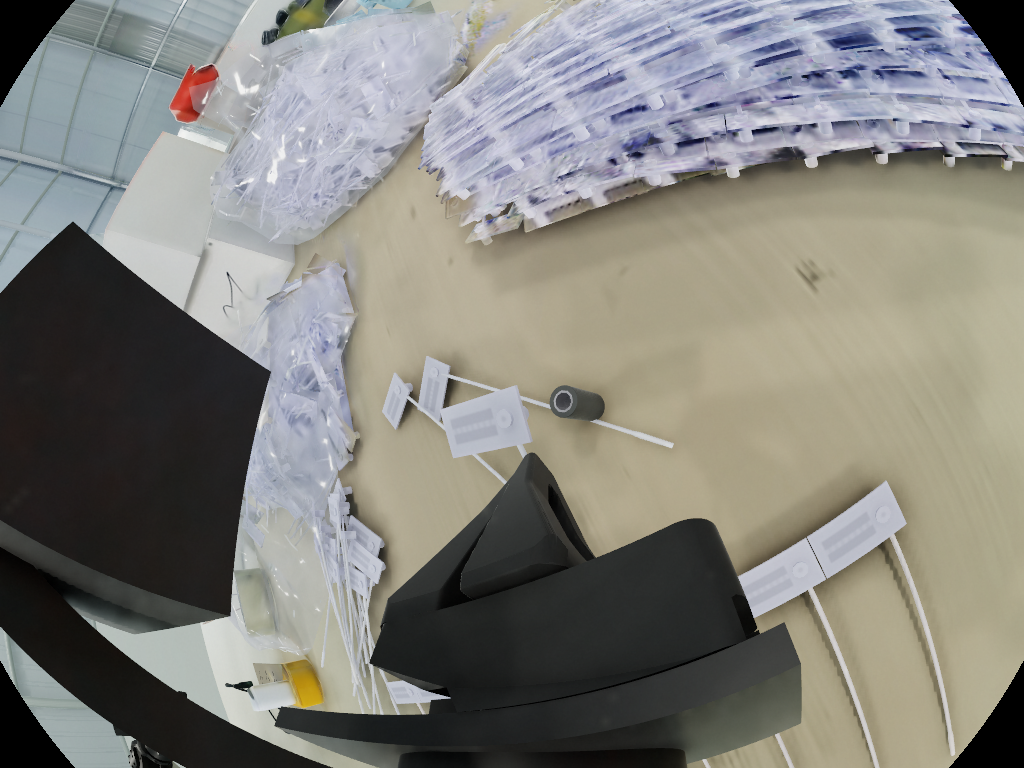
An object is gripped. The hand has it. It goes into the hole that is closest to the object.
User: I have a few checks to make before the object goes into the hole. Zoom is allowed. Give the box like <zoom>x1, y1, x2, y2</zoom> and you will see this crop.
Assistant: <zoom>470, 350, 580, 460</zoom>
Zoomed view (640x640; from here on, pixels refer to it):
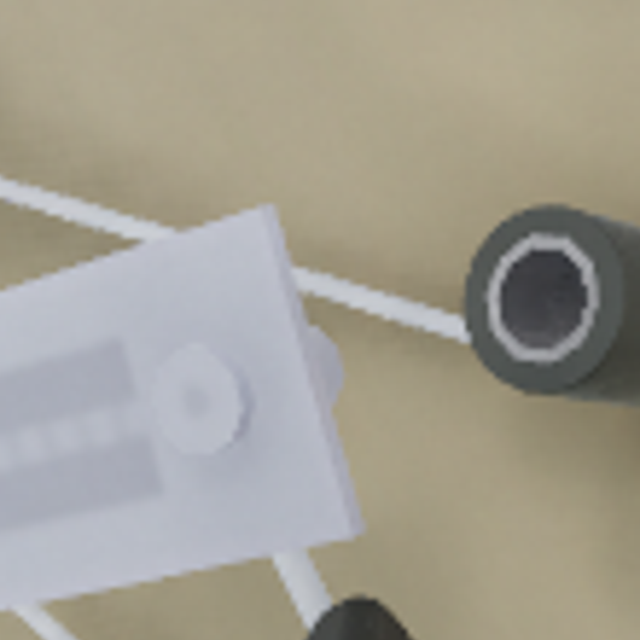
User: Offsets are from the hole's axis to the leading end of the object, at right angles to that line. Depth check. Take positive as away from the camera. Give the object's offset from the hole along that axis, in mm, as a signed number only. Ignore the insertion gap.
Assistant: -1.3
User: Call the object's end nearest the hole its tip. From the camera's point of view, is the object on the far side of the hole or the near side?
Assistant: The near side
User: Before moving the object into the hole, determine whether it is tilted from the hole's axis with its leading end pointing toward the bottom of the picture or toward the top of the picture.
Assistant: Up
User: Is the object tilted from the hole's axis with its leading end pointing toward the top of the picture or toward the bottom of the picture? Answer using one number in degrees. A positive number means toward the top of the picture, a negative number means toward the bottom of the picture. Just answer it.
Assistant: 13
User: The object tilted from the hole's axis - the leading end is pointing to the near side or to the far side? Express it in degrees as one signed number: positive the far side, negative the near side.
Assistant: 5
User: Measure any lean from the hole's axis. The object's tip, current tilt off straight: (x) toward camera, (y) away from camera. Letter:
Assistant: y
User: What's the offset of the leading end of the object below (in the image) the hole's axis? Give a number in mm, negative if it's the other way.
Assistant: 7.6
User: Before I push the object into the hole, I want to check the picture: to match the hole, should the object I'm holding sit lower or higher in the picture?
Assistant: higher
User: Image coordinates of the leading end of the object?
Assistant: (303, 370)
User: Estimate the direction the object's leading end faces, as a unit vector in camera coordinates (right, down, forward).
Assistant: [0.56, -0.10, 0.82]
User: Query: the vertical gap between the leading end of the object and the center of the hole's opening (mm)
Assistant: 29.8 mm
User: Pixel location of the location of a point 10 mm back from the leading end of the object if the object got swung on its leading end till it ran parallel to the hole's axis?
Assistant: (206, 356)
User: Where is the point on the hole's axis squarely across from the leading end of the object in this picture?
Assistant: (307, 250)
